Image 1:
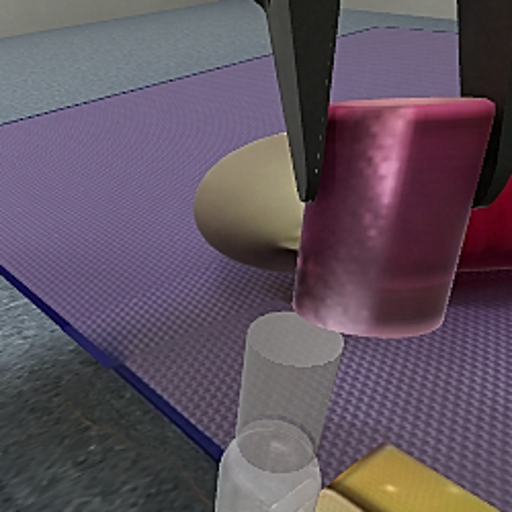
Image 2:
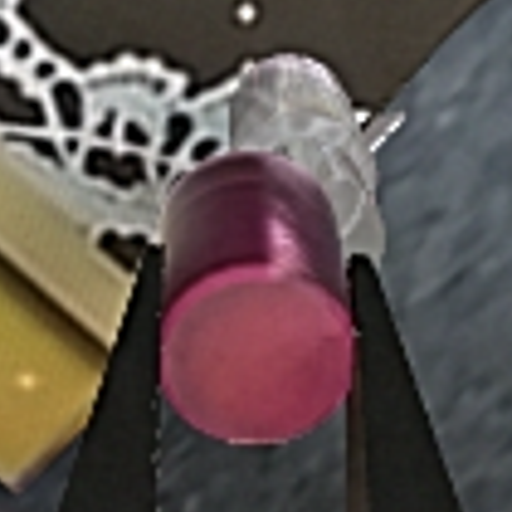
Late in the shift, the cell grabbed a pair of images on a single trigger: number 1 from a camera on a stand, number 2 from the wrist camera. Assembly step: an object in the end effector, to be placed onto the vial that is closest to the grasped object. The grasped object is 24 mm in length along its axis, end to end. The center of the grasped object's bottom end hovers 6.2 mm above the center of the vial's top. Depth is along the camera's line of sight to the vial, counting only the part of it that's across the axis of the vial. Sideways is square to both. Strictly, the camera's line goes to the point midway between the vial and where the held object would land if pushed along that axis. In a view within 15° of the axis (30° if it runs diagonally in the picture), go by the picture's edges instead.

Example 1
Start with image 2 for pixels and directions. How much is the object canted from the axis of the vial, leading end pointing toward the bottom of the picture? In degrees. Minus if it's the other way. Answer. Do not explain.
-13
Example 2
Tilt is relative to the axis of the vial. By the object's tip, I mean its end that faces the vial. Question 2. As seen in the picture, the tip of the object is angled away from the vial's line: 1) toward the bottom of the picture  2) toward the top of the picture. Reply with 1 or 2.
2
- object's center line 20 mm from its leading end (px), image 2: (255, 338)
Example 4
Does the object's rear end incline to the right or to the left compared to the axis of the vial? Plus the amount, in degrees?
right, 1 degree
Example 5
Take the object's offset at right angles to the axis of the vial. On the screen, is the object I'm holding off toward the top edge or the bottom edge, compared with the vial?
top
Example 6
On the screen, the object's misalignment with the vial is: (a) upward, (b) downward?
(a) upward
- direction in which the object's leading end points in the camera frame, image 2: [0.02, -0.39, 0.92]
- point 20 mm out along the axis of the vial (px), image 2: (335, 291)
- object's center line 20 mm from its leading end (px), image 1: (395, 137)
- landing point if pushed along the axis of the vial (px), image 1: (353, 349)
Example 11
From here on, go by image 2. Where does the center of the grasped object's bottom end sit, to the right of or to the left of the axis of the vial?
left
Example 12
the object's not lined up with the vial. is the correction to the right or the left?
to the right
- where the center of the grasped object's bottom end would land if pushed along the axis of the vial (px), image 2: (246, 218)
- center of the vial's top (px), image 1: (294, 337)
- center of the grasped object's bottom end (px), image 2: (247, 232)
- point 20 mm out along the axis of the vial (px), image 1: (320, 196)
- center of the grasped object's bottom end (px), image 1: (364, 310)
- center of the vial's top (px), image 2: (319, 238)
